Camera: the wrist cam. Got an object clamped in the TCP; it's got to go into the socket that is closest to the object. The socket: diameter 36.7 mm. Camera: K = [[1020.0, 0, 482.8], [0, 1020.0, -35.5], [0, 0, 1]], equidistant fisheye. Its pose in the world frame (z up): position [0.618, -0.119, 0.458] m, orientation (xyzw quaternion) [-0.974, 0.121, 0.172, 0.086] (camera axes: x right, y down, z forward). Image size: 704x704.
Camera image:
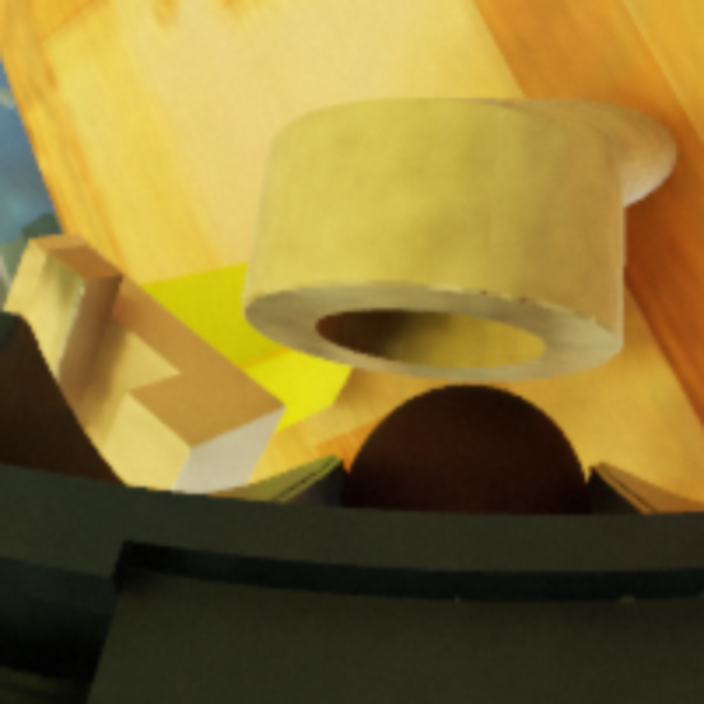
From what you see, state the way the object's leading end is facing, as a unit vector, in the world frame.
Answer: [0.11, 0.89, -0.45]
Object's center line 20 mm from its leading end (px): [466, 507]

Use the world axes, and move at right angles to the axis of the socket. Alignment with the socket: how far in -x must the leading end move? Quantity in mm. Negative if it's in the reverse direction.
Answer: +5.5

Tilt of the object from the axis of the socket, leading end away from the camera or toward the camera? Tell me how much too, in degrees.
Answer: Toward, 0.4°

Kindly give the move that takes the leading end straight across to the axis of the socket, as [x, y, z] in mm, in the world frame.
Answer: [-5.5, 3.7, 5.9]
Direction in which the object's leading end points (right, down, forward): [0.08, -0.82, 0.57]
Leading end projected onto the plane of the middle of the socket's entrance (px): [479, 351]
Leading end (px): [477, 386]
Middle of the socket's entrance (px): [430, 341]
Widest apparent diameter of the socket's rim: 232 px
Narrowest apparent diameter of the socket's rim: 54 px
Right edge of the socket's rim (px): [545, 350]

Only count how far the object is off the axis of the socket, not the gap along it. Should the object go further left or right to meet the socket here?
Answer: left

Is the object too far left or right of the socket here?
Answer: right

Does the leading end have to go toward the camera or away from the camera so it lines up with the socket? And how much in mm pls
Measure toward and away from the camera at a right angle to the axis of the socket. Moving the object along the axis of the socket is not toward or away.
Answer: Can't tell exactly from this view: somewhere between 10.0 mm toward and 0.0 mm. A closer look or another angle would help.
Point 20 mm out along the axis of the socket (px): [418, 463]
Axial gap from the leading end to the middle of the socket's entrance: 5.9 mm

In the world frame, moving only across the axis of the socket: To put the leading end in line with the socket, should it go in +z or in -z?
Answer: +z
